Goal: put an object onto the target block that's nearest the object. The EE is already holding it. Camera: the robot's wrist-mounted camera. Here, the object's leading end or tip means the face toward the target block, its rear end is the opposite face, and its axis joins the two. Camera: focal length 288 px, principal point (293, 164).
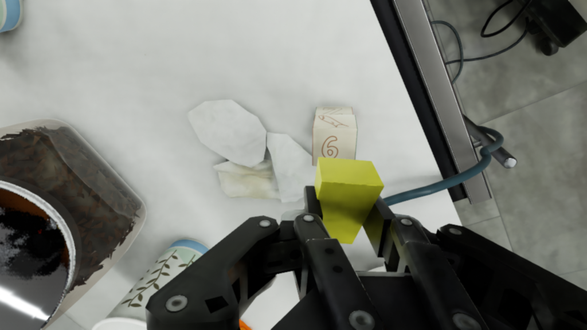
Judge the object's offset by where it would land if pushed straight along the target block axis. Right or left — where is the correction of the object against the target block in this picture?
Left
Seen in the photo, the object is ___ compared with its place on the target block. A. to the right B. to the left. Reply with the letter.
A
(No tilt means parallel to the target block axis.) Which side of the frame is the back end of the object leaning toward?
Right
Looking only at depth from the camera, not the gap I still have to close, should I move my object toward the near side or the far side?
Toward the near side.
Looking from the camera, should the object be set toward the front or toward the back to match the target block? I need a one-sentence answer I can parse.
It should be set toward the front.
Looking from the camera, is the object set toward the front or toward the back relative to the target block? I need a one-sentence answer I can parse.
It is set toward the back.
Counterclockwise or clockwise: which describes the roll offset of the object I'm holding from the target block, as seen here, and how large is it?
Clockwise, 6.5°.
